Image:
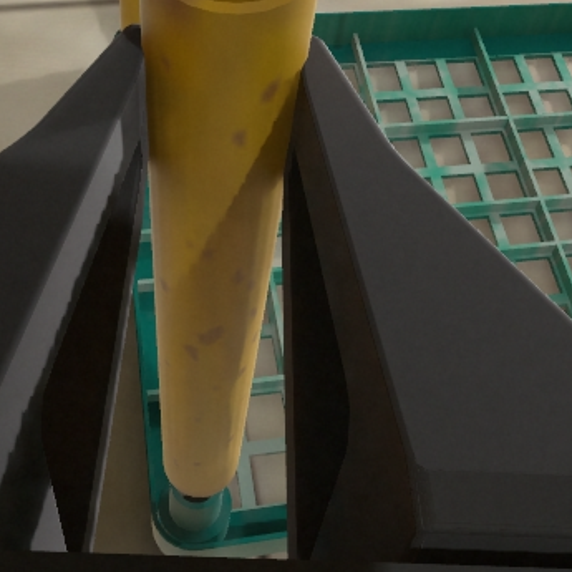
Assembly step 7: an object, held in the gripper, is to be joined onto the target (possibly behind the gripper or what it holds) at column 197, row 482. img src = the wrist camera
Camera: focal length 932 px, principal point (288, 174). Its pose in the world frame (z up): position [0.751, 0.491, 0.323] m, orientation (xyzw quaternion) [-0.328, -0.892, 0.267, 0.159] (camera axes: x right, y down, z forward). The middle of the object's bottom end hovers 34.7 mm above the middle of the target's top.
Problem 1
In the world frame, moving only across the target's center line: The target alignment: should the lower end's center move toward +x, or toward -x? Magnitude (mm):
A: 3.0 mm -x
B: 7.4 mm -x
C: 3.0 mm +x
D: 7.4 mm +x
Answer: A
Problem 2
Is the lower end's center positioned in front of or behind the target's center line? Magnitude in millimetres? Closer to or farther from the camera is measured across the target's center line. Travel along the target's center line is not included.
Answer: In front, 4.6 mm
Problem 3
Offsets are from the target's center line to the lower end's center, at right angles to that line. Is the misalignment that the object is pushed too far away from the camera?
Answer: No
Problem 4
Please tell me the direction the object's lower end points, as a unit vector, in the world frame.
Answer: [-0.03, -0.01, -1.00]
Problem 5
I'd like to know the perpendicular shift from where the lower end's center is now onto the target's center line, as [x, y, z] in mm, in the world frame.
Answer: [-3.0, -3.6, 0.0]
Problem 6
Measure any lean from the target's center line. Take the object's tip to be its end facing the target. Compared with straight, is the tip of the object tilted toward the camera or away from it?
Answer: The tip is tilted 2° away from the camera.
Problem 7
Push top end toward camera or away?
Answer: away
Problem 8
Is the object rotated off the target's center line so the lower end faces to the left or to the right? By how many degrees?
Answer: Right, 1°
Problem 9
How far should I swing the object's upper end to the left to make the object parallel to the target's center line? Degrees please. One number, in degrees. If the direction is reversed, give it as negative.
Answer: -1
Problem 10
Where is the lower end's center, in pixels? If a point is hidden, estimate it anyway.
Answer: (201, 459)
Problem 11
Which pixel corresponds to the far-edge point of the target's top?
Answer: (199, 456)
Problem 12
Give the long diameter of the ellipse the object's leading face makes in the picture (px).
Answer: 76 px
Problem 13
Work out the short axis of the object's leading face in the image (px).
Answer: 74 px
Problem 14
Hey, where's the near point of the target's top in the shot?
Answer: (194, 509)
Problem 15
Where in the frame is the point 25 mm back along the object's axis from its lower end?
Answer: (202, 427)
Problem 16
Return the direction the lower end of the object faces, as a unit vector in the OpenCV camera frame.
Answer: [-0.10, 0.55, 0.83]
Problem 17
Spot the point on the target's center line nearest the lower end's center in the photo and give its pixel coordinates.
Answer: (201, 441)
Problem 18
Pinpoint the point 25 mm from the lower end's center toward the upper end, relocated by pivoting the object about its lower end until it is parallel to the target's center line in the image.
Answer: (204, 424)
